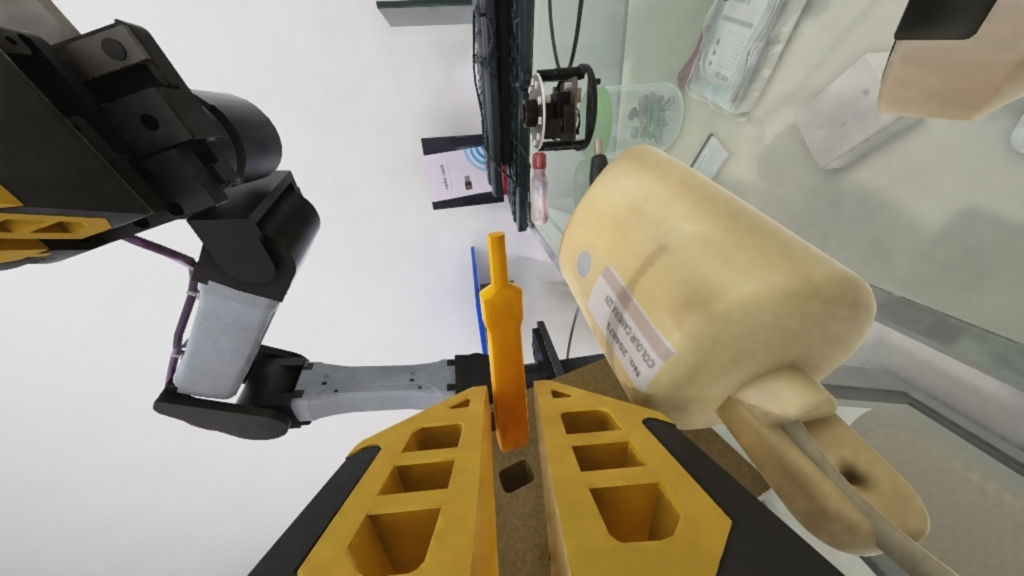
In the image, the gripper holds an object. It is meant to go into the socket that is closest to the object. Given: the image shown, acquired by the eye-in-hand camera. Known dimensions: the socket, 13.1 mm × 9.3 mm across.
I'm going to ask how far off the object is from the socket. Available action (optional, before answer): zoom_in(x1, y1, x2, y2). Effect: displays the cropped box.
zoom_in(360, 296, 640, 576)
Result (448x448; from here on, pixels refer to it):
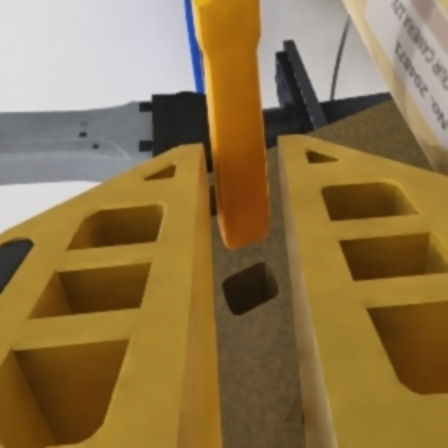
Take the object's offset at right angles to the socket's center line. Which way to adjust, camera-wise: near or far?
Far.
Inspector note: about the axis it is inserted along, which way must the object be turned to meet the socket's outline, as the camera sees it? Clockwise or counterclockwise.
counterclockwise
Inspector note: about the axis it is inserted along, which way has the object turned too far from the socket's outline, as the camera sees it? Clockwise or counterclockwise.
clockwise
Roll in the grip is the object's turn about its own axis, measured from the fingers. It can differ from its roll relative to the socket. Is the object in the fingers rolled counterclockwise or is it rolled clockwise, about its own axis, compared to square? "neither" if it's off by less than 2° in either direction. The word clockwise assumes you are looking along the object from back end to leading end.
Counterclockwise
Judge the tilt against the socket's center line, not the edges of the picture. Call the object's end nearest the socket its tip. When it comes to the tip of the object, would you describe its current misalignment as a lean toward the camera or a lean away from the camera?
Toward
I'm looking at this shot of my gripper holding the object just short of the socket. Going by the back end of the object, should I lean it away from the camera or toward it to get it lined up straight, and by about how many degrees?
Toward the camera, 3°
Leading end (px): (245, 233)
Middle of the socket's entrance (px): (250, 287)
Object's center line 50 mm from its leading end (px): (226, 23)
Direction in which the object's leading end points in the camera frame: [0.06, 0.86, 0.50]
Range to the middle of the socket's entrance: 14.3 cm
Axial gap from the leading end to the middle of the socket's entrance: 34 mm
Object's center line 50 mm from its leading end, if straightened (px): (228, 34)
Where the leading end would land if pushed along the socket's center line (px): (252, 316)
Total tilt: 3°
